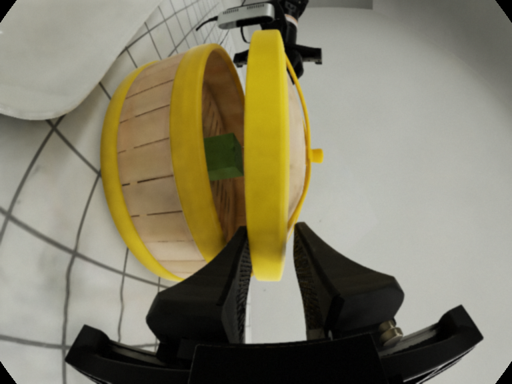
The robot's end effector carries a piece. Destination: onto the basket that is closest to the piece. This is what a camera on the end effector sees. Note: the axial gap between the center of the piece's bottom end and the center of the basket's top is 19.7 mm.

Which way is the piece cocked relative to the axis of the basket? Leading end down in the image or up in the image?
Up

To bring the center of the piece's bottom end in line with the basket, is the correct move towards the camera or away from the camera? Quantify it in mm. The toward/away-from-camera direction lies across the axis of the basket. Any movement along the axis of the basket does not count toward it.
Can't tell exactly from this view: somewhere between 17 mm towards and 6 mm away. A closer look or another angle would help.

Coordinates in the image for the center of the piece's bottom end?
x=265, y=155

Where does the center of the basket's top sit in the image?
x=244, y=158

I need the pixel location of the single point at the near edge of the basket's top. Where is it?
x=204, y=165

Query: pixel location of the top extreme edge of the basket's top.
x=229, y=55

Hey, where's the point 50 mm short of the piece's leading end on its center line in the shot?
x=319, y=156

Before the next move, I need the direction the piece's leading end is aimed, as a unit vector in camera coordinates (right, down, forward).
[-0.99, -0.01, 0.14]

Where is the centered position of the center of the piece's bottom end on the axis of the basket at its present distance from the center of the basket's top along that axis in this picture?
x=265, y=155
